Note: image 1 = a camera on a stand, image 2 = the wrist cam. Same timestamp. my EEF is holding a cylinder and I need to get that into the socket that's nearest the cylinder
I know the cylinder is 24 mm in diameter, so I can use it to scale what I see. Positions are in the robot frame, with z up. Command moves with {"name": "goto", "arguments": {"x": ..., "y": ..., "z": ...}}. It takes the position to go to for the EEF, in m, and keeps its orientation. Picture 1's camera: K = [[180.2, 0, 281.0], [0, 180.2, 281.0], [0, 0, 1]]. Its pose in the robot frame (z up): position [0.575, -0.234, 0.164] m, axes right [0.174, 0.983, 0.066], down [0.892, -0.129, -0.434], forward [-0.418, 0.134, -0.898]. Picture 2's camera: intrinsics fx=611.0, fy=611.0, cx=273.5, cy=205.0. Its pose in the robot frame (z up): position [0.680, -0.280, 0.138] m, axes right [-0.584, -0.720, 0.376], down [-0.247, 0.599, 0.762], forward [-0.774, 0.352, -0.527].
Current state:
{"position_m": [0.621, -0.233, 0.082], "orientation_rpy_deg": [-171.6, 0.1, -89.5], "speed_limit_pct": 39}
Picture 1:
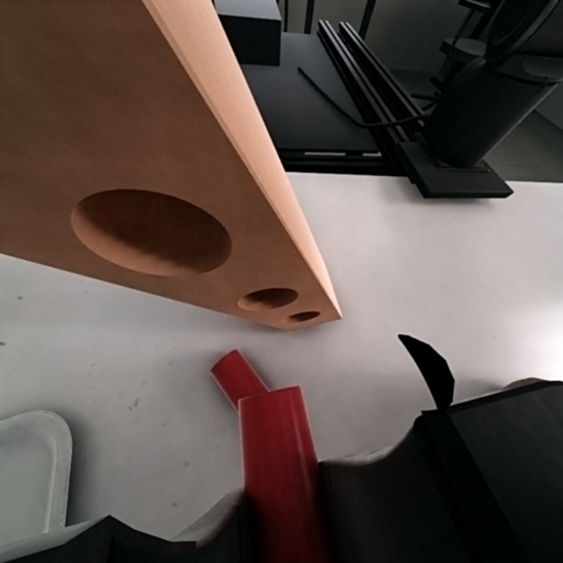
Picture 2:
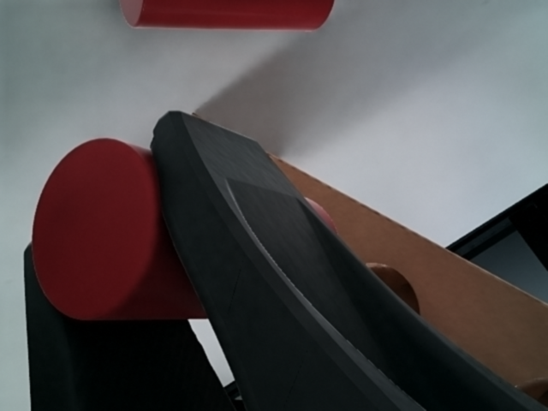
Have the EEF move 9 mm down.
{"name": "goto", "arguments": {"x": 0.621, "y": -0.233, "z": 0.073}}
